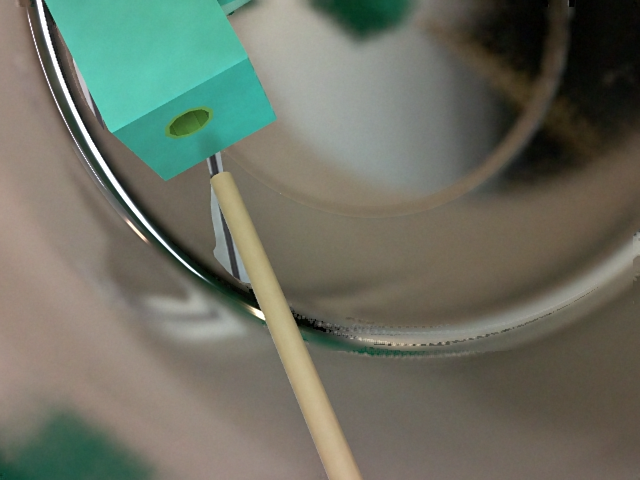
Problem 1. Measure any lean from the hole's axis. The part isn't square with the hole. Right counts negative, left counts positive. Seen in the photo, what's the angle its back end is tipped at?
5°
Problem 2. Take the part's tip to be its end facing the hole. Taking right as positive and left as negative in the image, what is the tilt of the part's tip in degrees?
5°
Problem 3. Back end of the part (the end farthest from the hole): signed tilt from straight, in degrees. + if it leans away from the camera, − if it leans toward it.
-6°
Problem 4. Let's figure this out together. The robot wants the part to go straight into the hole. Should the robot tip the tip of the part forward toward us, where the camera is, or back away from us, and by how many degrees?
Forward toward us, 6 degrees.
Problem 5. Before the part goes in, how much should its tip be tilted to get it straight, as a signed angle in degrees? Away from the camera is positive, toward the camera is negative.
-6°
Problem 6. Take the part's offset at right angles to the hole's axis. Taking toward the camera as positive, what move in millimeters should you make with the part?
2.8 mm
